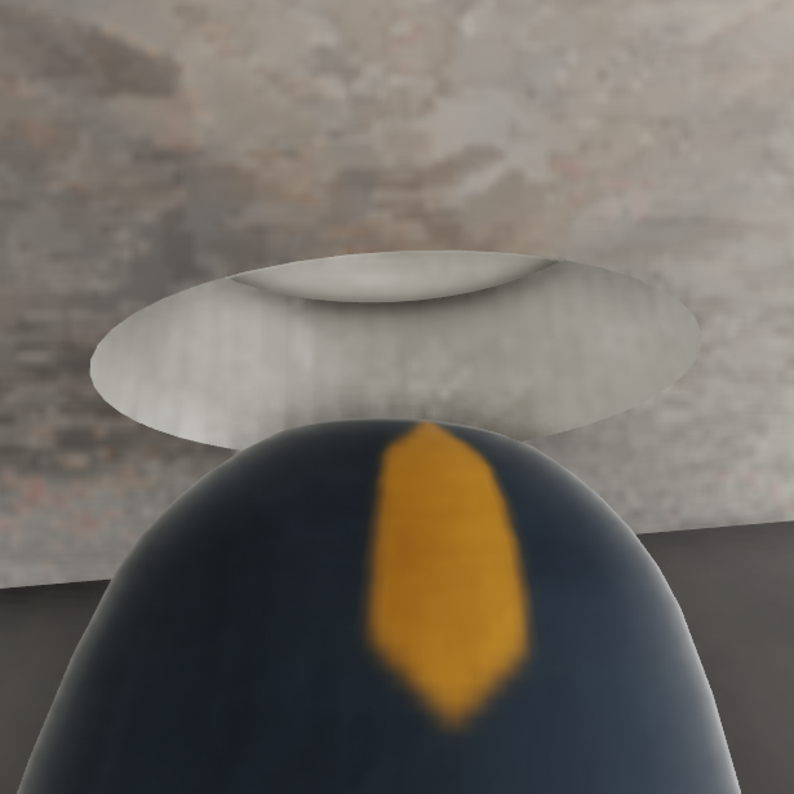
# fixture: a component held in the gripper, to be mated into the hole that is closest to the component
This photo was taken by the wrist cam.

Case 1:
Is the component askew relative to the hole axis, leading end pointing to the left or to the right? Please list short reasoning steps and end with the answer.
Leading end at [406, 436]
10 mm back along its center line: [394, 639]
If it were straight, that would be at [417, 639]
The difference has a component of 23.0 px to the left
At about 20.34 px/mm, that's 23.0 / 20.34 = 1.1 mm
Its rear end leans asin(1.1 / 10) = 6° that way, so its leading end points to the right
So: Right
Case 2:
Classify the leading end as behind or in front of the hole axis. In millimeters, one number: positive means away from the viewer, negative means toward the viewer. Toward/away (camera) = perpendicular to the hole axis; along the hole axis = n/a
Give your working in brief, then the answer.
Leading end at [406, 436], hole at [400, 386]
Gap along the axis ≈ 2.9 mm
Pushed straight in, it lands at [404, 385]
Its miss has a component of 0.1 px toward the viewer
Scale that way ≈ 5.64 px/mm
Offset = 0.1 / 5.64 = 0.0 mm
So: 0.0
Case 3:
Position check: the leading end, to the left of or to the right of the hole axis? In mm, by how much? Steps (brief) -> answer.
Leading end at [406, 436], hole at [400, 386]
Gap along the axis ≈ 2.9 mm
Pushed straight in, it lands at [404, 385]
Its miss has a component of 3.3 px to the right
Scale that way ≈ 17.74 px/mm
Offset = 3.3 / 17.74 = 0.2 mm
So: Right, 0.2 mm
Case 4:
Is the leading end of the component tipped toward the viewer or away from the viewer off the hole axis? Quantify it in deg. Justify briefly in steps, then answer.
If it were straight, the component would be seen about 75° from end-on
It's seen about 78° from end-on
Its rear end leans 78 - 75 = 3° away from the viewer, so its leading end points toward the viewer
So: Toward, 3 degrees
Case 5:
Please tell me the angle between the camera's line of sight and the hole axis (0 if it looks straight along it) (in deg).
72 degrees
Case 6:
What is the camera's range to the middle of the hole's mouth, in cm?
4.6 cm
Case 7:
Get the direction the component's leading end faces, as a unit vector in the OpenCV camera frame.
[0.05, -0.90, 0.43]
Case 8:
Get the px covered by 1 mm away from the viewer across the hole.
5.6
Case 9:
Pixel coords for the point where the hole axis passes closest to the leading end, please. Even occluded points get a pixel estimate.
[403, 437]
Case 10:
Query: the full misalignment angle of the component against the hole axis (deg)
7 degrees
